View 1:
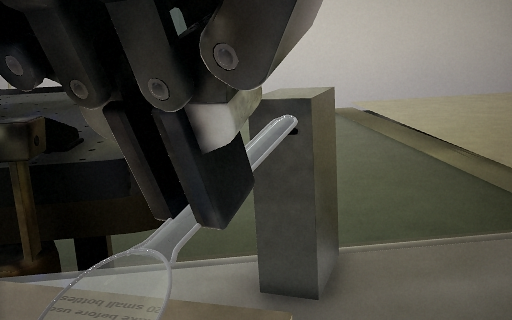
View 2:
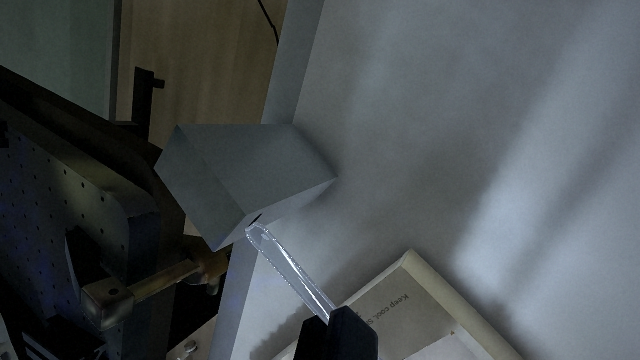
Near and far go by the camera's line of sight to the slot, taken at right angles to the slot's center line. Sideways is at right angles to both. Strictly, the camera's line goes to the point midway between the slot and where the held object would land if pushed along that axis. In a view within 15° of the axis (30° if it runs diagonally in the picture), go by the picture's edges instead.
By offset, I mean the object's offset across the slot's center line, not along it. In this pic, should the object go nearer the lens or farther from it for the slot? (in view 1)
Farther
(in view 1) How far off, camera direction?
5.0 mm too close to the camera.
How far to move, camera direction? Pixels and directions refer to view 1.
5.0 mm away from the camera.
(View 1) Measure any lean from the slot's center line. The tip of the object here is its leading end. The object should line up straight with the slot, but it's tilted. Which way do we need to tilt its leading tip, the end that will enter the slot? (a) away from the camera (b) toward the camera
a
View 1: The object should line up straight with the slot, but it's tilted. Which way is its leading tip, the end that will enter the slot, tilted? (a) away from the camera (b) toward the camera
b
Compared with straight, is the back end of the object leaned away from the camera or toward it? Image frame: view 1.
Away from the camera
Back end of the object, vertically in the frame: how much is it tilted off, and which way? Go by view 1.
10°, down
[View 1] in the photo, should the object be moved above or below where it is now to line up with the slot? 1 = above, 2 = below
2
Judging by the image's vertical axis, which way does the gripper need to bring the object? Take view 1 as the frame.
Down
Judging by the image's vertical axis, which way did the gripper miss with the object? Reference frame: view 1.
Up
